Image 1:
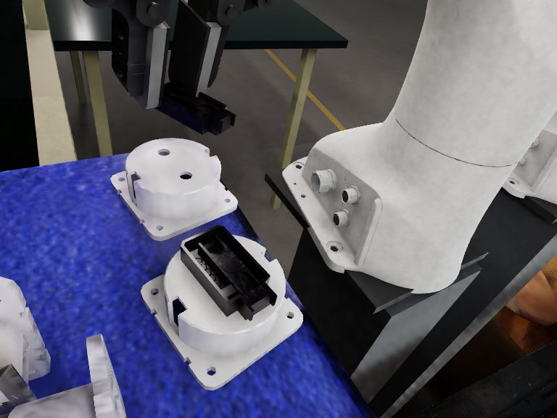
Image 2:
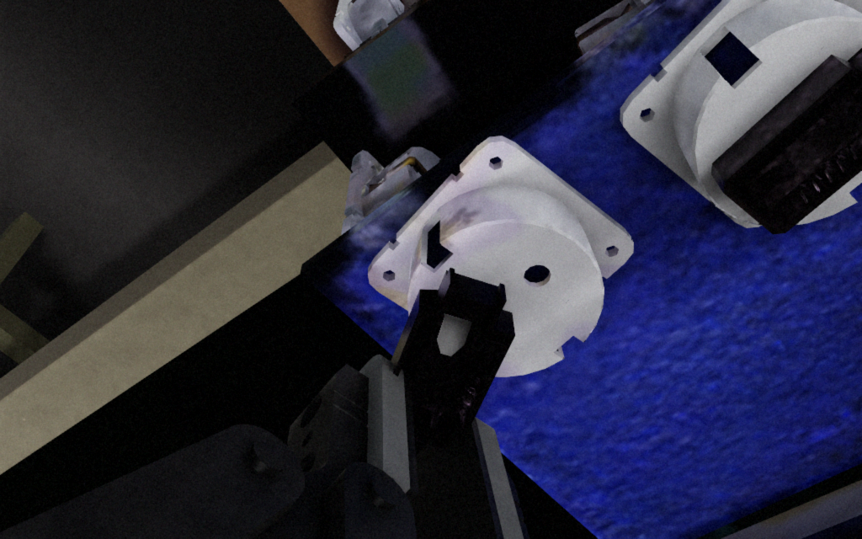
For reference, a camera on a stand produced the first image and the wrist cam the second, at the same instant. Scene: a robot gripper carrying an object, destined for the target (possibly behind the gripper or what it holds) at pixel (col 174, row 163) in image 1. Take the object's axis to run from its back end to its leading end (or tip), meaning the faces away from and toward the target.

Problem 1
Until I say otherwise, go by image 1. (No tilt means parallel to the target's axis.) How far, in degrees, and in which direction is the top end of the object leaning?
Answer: 4.5° to the right
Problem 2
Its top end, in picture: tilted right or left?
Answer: right
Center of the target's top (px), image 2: (505, 305)
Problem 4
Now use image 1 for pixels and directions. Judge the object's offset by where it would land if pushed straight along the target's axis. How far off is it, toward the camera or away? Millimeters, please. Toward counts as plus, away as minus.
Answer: -11.6 mm
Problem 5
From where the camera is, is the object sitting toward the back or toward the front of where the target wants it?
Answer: back
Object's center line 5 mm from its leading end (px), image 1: (193, 105)
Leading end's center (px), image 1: (192, 115)
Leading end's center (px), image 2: (444, 350)
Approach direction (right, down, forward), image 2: [-0.01, -0.56, 0.83]
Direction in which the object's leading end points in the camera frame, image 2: [0.01, -0.50, 0.86]
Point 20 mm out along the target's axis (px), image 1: (174, 124)
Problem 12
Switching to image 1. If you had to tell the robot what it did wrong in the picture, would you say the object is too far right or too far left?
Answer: I'd say it's too far right.
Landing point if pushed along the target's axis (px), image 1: (191, 149)
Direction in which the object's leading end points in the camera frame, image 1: [-0.25, 0.72, 0.65]
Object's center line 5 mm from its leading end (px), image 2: (444, 366)
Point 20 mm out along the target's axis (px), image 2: (515, 368)
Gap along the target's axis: 0.0180 m
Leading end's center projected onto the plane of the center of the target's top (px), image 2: (441, 294)
